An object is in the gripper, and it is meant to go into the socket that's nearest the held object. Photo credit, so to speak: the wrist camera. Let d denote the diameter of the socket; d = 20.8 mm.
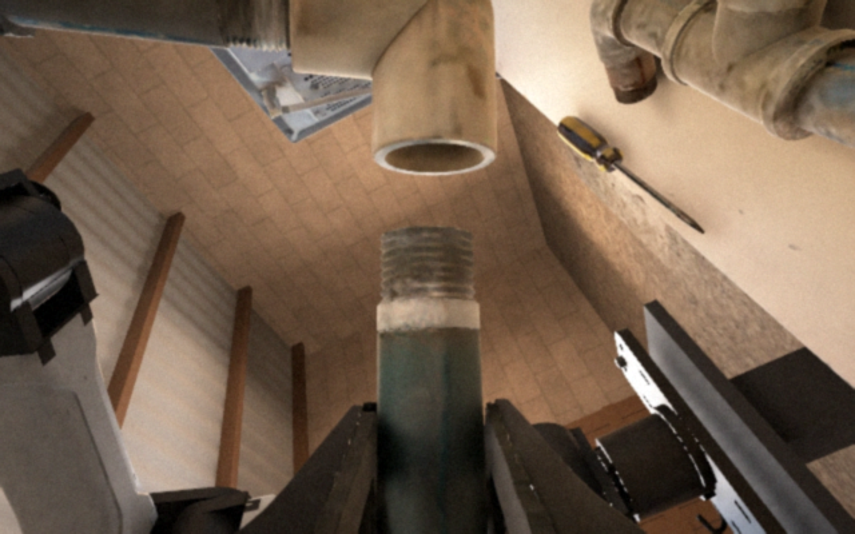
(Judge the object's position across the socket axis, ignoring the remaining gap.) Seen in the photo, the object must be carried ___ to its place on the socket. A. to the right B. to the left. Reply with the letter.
A

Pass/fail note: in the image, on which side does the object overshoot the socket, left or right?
Left

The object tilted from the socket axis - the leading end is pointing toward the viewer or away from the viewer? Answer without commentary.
away

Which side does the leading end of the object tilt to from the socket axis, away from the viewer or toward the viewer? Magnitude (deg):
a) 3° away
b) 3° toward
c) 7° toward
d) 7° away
d
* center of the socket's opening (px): [434, 159]
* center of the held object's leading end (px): [426, 237]
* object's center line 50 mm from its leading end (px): [431, 486]
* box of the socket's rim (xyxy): [386, 143, 481, 172]
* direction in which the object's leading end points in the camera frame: [-0.02, -0.98, 0.19]
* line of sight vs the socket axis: 73°
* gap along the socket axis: 17.6 mm
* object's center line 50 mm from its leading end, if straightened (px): [428, 477]
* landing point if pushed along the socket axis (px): [426, 157]
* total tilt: 7°
